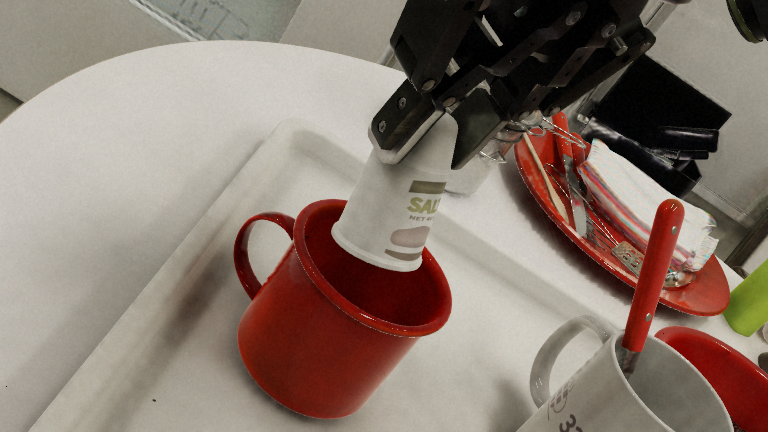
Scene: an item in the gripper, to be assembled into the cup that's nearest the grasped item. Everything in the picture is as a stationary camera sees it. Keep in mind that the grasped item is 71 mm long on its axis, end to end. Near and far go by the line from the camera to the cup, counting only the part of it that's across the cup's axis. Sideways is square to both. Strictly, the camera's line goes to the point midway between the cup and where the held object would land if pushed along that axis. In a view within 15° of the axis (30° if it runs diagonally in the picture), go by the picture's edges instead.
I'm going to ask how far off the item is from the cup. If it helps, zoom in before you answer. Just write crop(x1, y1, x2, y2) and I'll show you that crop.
crop(160, 70, 490, 400)
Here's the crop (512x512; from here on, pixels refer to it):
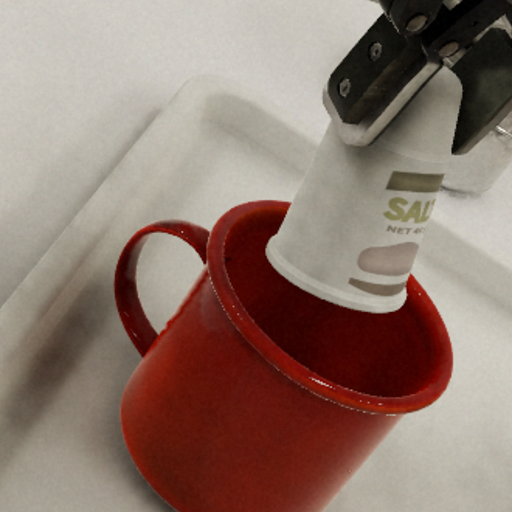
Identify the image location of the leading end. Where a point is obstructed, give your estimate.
[334, 275]
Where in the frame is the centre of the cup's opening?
[338, 298]
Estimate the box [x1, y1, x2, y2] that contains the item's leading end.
[265, 239, 403, 313]
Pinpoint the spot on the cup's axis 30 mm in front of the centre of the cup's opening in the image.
[387, 232]
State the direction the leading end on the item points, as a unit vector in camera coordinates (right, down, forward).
[-0.36, 0.88, 0.31]
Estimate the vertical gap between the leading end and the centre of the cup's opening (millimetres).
15.3
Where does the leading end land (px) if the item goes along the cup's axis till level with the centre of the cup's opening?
[310, 309]
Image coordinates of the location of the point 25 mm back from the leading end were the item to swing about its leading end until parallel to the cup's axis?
[377, 217]
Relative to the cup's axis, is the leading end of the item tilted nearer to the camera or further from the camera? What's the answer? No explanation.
nearer
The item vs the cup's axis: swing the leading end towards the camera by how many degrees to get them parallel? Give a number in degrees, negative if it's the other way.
-10
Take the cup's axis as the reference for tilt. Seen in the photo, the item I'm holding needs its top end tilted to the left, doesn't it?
No
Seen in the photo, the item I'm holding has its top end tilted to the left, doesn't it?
Yes
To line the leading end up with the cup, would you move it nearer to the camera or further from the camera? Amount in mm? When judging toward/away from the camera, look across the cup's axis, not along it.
15.1 mm further
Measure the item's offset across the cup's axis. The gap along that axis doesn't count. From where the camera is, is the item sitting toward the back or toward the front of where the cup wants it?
front
